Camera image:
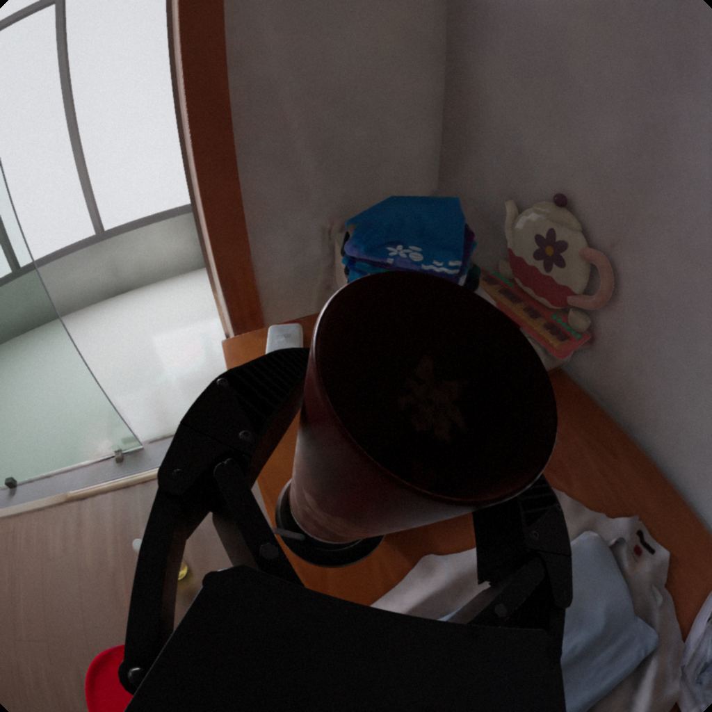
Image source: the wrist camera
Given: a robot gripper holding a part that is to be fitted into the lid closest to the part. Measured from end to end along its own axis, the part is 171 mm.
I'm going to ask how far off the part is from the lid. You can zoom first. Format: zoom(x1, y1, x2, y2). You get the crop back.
zoom(140, 230, 580, 670)
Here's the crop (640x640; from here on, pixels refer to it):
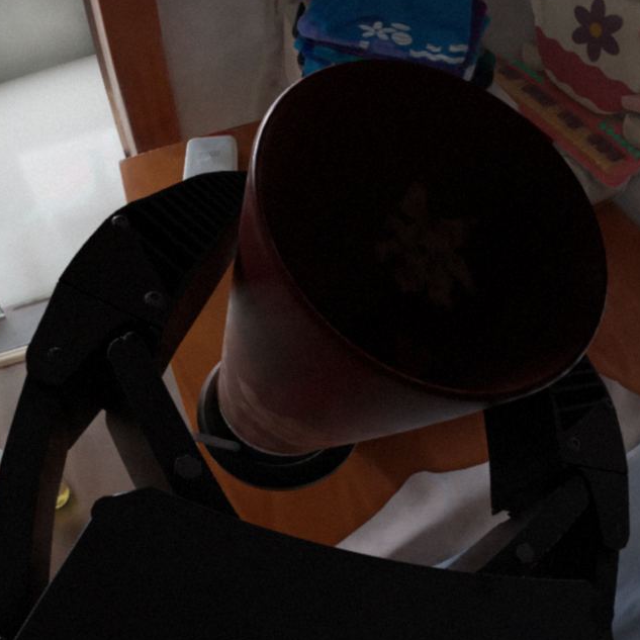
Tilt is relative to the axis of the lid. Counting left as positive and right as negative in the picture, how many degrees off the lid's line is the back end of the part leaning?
-13°
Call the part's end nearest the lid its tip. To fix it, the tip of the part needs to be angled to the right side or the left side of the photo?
It needs to be angled to the right side.
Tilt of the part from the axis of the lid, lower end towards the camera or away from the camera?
away
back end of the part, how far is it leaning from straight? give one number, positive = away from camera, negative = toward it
-13°
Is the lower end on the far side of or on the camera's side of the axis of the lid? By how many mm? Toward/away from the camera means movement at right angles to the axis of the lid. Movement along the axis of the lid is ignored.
camera's side, 3.3 mm
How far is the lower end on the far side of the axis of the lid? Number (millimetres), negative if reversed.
-3.3
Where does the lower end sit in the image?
(282, 392)
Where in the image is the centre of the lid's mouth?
(278, 403)
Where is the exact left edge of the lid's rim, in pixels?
(212, 411)
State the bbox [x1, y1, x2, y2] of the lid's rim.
[212, 346, 345, 465]
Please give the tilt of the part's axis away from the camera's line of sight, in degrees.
18 degrees
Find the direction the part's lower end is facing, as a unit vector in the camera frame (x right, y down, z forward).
[-0.26, 0.59, 0.77]
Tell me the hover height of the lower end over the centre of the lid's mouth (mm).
20.6 mm
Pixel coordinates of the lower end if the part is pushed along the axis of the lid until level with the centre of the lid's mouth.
(284, 407)
